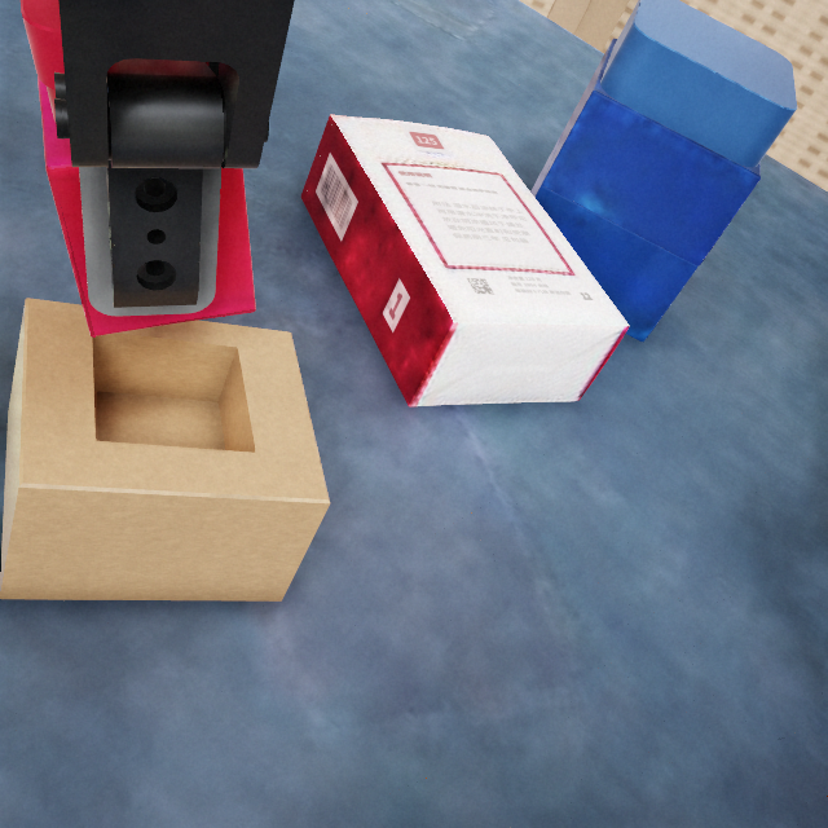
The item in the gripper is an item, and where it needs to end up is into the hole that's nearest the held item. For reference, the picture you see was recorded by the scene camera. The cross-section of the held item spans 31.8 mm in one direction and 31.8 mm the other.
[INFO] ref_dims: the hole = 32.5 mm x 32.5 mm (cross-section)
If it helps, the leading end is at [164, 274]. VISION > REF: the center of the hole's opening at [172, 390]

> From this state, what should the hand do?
Tilt the item's top 19° to the right and 5° further from the camera, pivoting on its leading end. Roll it 3° clockwise, as seen from its top. Shift the item 7.9 mm to the right and 8.7 mm nearer to the camera. Then slide it straight in.
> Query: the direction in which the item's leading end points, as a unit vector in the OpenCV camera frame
[-0.05, 0.67, 0.74]
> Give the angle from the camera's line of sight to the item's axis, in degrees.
51°
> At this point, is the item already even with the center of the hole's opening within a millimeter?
no
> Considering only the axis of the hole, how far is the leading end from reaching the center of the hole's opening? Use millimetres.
22.6 mm
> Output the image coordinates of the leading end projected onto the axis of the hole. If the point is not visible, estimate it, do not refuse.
[196, 311]
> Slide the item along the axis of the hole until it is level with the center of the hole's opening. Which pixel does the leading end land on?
[143, 354]
